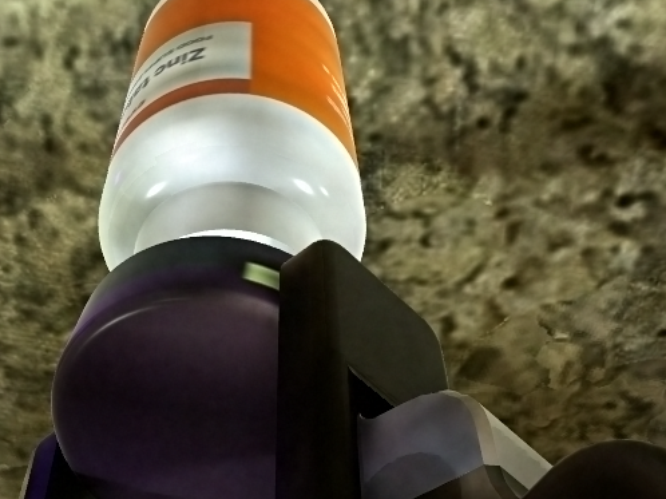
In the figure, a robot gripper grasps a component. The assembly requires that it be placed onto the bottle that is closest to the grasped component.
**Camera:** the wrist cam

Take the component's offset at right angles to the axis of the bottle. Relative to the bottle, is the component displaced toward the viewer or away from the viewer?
Toward the viewer

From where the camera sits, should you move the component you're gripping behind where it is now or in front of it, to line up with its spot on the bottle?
Behind

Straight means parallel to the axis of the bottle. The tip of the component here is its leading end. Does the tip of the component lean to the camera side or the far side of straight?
It leans to the far side, by 6.9°.

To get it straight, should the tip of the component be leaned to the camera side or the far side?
Lean it 6.9° to the camera side.

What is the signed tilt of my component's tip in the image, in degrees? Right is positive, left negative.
6.6°

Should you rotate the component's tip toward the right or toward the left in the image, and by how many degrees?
Toward the left, 6.6°
